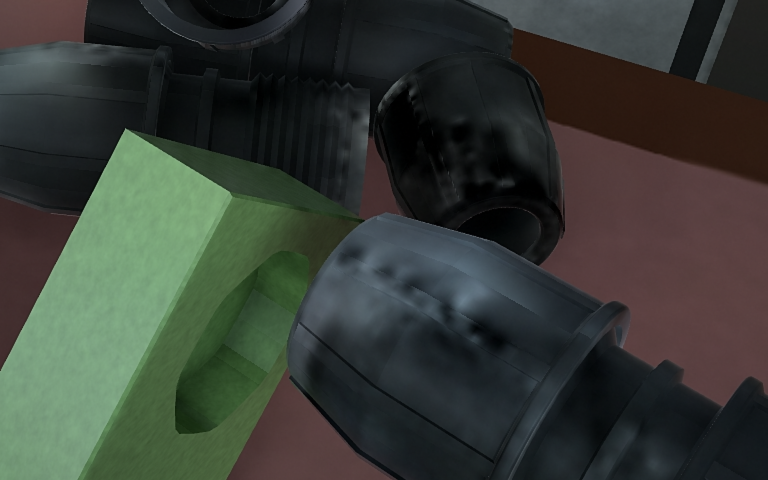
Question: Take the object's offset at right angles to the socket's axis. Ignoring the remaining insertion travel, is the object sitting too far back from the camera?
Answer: No.
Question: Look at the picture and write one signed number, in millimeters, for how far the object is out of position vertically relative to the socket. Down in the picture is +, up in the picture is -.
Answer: -17.3 mm
